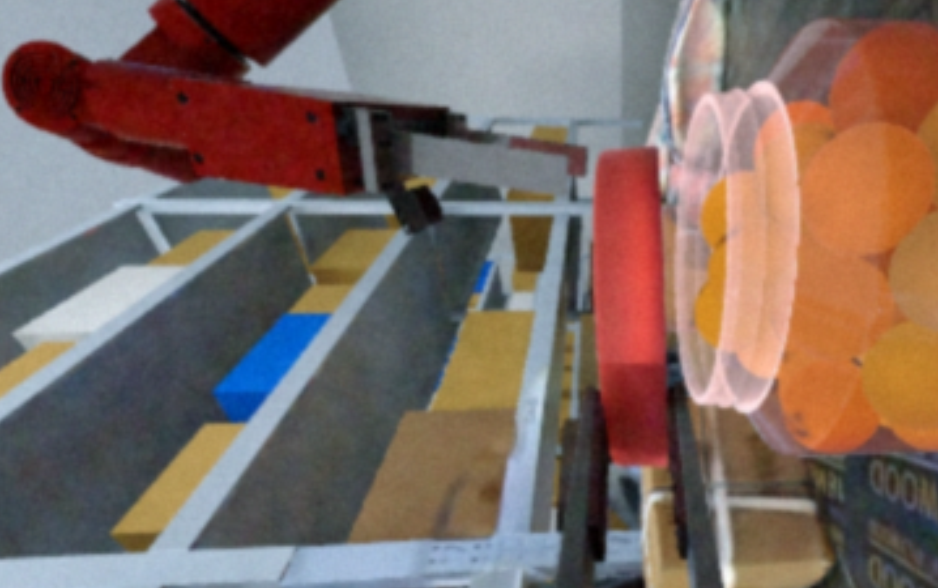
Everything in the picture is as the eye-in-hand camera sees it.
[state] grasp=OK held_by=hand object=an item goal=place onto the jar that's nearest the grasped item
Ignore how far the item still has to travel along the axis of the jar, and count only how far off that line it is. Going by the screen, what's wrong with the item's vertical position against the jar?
It's low

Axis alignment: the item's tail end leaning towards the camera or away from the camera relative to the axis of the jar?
Away

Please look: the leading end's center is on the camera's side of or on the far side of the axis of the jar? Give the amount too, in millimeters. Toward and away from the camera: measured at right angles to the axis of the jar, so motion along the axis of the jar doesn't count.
Hard to tell from this view: somewhere between 23 mm to the camera's side and 2 mm to the far side. A closer look or another angle would help.
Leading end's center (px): [661, 314]
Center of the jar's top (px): [694, 260]
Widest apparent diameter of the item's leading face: 319 px
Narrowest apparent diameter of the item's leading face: 6 px
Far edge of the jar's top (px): [675, 266]
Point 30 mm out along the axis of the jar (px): [624, 260]
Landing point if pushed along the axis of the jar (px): [696, 314]
